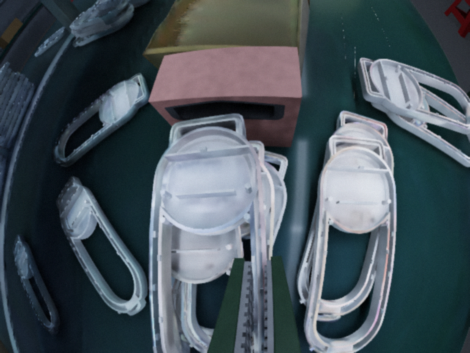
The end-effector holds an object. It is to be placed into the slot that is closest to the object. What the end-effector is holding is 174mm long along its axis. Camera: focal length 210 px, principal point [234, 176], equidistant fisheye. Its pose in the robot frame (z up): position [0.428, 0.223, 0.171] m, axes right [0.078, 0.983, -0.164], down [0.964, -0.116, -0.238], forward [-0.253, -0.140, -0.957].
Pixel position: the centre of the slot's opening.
[222, 110]

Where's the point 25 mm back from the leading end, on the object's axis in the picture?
[206, 155]

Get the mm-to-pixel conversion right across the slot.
1.6

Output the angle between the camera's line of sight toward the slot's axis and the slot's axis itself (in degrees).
60

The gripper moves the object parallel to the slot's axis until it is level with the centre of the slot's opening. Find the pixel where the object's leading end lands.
[209, 115]

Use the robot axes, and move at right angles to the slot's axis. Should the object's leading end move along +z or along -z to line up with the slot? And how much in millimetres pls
5.9 mm +z

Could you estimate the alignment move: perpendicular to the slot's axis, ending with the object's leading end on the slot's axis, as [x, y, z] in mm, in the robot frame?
[1.8, 10.5, 5.9]

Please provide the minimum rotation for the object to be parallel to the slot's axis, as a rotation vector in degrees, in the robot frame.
[1, 7, -8]

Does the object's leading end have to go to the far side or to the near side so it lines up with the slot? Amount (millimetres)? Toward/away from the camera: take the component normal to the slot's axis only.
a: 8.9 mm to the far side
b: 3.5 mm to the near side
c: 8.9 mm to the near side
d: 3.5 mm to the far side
c

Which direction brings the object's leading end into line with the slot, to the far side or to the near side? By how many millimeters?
8.9 mm to the near side

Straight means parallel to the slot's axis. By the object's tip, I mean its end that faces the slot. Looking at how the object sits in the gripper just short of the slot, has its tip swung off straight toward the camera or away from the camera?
Its tip has swung 10° away from the camera.

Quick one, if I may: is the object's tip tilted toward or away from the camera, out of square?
Away

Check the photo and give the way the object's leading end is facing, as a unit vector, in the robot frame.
[-0.99, 0.03, -0.13]

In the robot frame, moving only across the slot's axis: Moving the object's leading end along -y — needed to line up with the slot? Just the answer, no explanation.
No
